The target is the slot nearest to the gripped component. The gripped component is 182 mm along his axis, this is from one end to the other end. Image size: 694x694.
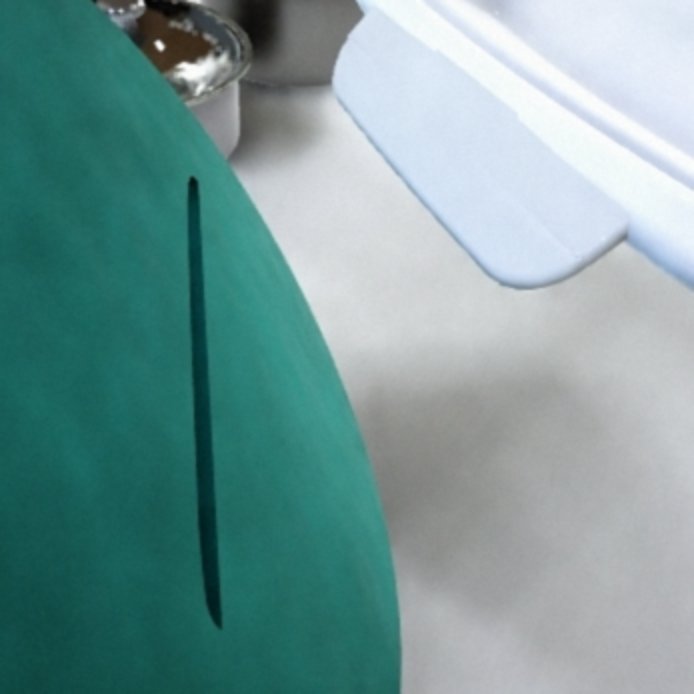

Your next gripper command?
Tilt the gripped component's rear end 17° toward the bottom of the picture, pivoting on its leading end. Move the gripped component 0.0073 m toward the bottom of the picture and 0.0058 m further from the camera. Then slide it straight in.
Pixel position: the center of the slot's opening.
(199, 340)
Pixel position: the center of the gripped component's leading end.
(397, 174)
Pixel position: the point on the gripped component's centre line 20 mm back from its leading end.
(530, 44)
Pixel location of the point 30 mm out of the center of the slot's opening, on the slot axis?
(403, 240)
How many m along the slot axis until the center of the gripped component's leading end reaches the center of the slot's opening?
0.0333 m
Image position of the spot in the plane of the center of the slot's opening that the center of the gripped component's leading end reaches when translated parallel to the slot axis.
(155, 298)
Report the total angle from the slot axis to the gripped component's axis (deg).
18°
